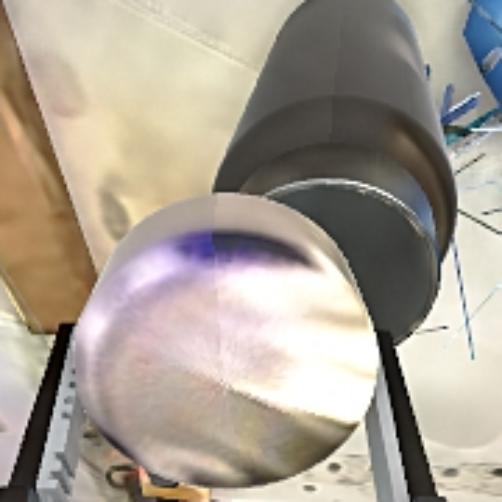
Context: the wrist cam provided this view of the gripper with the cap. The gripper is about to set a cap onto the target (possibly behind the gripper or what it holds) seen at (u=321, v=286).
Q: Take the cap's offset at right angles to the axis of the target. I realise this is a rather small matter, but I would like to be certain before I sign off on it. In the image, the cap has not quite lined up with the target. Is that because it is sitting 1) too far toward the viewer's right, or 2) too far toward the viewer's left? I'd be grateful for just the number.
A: 2

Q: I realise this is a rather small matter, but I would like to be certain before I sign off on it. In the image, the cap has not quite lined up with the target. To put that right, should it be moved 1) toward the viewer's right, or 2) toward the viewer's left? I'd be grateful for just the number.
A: 1

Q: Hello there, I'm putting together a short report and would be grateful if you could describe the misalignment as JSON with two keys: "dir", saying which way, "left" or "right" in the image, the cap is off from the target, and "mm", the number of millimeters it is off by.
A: {"dir": "left", "mm": 22.7}

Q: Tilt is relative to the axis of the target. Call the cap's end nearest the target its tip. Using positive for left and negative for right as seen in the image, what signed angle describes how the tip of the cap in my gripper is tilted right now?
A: 7.8°

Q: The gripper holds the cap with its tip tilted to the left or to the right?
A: The tip is tilted to the left.

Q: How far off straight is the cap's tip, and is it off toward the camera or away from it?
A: 10.2°, away from the camera

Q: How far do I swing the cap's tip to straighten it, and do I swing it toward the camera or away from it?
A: 10.2°, toward the camera

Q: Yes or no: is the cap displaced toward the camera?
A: No

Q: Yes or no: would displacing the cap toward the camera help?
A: Yes
